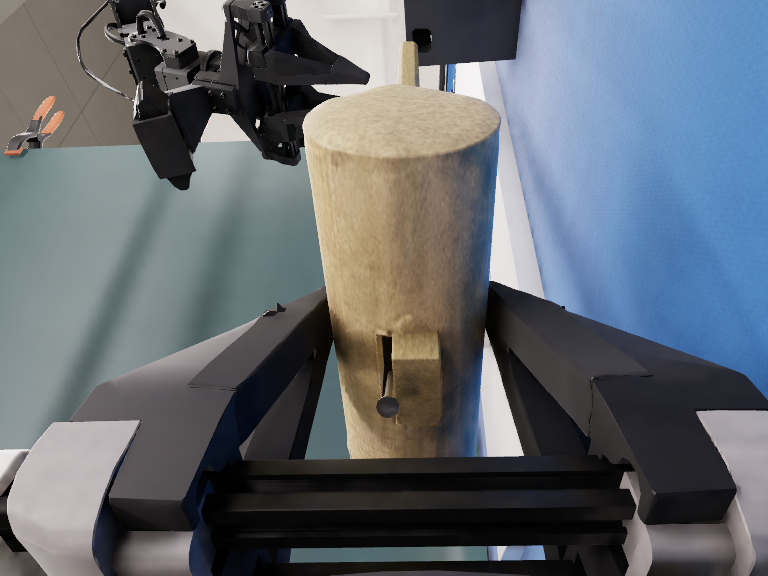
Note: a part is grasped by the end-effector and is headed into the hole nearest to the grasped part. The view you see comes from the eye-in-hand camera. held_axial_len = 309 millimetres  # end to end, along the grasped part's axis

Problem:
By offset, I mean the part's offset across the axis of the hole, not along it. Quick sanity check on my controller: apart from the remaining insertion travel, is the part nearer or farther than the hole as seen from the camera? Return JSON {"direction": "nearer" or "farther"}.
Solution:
{"direction": "nearer"}

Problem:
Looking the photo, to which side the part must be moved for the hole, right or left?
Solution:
Right

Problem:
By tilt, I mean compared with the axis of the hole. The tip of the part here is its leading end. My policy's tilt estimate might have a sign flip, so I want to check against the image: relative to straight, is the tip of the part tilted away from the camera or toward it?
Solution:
The tip is tilted away from the camera.

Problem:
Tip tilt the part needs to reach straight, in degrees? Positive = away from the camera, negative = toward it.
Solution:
-16°

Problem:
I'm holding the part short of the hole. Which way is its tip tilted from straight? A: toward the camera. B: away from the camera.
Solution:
B
